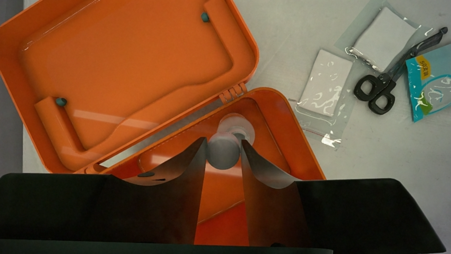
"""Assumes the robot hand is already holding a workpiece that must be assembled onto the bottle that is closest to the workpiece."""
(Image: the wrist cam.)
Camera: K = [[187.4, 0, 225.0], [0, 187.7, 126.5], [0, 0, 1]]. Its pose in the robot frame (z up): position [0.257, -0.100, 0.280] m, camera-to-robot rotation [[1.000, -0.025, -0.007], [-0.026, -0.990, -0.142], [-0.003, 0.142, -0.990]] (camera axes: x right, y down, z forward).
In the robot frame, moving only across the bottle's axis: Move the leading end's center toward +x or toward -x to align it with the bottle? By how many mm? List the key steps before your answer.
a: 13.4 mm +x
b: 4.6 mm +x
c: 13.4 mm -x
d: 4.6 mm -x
Move to the right ≈ 13.4 mm, along [1.00, -0.03, 0.00]
Move toward the bottom of the picture ≈ 0.3 mm, along [-0.03, -1.00, 0.00]
x: 13.4 × 1.0 + 0.3 × -0.03 = 13.4 mm
Answer: a
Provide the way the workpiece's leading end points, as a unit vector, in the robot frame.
[0.03, -0.01, -1.00]
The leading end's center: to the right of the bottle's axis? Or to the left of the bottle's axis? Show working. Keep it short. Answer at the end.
Leading end at (223,147), bottle at (237,142)
Gap along the axis ≈ 18.6 mm
Pushed straight on, it lands at (223,142)
Its miss has a component of 13.7 px to the left
Scale that way ≈ 1.02 px/mm
Offset = 13.7 / 1.02 = 13.4 mm
Answer: left
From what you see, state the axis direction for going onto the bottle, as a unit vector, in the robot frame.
[0.00, 0.00, -1.00]
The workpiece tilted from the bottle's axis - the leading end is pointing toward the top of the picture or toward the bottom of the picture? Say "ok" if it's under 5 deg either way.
ok
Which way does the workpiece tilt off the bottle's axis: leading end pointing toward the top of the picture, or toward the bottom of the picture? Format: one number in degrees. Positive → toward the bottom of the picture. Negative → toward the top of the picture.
0
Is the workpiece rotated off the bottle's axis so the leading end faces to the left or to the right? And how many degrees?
1 deg right
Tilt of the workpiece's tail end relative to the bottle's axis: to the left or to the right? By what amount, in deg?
1 deg left
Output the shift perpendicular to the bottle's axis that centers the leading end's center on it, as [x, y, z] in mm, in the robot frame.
[13.4, -0.6, 0.0]
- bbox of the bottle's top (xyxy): [225, 131, 249, 154]
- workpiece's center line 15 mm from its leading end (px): (222,151)
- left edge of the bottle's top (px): (225,142)
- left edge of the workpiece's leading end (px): (207,147)
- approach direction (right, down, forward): [0.00, -0.14, 0.99]
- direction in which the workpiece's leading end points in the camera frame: [0.03, -0.13, 0.99]
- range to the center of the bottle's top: 18.4 cm
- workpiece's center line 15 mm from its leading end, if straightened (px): (223,151)
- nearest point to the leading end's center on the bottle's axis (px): (238,147)
